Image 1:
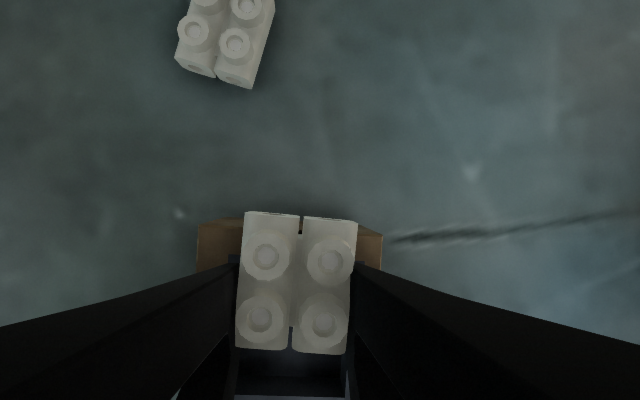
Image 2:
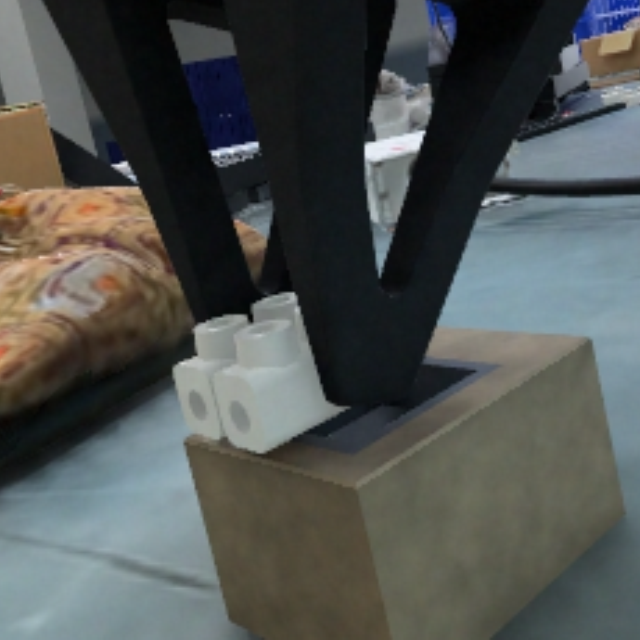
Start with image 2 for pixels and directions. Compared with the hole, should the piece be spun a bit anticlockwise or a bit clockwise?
anticlockwise

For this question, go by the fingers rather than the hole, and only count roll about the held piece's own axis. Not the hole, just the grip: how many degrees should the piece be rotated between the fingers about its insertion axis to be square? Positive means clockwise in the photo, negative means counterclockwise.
-5°

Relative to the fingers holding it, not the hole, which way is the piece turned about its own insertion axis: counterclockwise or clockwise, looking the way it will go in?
Clockwise

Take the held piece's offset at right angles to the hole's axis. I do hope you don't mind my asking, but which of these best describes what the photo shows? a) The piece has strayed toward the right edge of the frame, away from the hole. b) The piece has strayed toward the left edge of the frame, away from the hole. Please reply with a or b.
b

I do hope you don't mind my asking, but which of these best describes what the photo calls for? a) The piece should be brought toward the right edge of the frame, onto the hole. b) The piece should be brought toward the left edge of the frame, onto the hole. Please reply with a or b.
a

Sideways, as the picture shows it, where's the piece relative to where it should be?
Too far left

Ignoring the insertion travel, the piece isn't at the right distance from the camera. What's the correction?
Move it farther from the camera.

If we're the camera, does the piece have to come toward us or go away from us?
away from us
